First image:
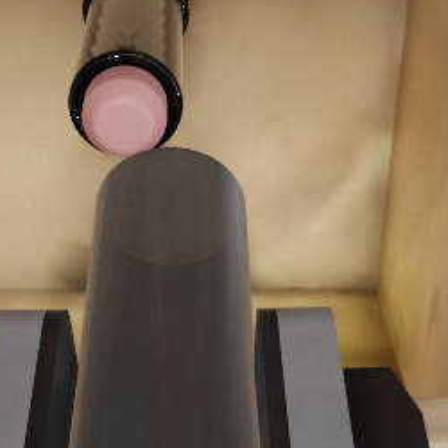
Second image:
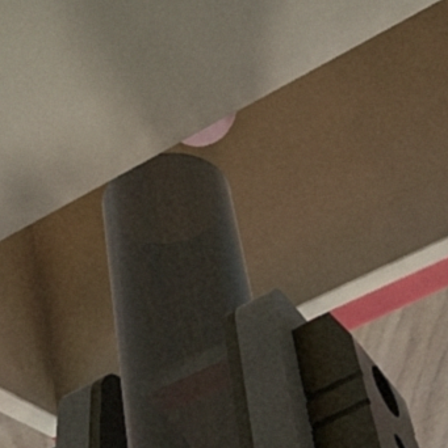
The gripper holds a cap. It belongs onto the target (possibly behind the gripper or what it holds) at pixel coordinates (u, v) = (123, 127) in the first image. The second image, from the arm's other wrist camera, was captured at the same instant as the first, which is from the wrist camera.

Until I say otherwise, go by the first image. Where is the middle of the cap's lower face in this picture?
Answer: (170, 209)

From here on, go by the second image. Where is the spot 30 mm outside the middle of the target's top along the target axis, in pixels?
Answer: (242, 288)

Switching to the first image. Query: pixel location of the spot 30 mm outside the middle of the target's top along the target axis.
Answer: (112, 245)

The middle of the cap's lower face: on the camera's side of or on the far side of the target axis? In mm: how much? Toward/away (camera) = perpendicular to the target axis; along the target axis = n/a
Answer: 4.5 mm to the far side

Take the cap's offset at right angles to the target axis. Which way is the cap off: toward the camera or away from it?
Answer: Away from the camera, 4.5 mm.

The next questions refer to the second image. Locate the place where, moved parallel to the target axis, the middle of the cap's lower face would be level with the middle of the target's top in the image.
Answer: (152, 131)

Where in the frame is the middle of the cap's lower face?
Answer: (166, 200)

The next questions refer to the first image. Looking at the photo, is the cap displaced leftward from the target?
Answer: No

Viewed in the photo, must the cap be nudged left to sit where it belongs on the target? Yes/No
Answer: Yes

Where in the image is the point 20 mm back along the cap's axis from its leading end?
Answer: (168, 319)

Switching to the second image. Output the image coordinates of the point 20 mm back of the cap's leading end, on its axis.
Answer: (183, 305)

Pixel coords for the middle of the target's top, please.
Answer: (202, 129)

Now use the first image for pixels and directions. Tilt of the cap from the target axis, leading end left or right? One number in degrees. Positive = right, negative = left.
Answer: 1

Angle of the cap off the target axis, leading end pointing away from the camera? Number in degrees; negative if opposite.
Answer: -7

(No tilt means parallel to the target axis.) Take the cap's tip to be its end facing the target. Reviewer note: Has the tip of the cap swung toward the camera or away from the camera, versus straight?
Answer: The tip has swung 7° toward the camera.

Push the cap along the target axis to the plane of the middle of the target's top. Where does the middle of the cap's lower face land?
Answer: (170, 159)

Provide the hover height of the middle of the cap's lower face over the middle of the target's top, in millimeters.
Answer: 13.7

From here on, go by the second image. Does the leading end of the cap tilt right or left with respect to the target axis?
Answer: Right

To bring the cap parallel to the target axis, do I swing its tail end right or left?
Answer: Right
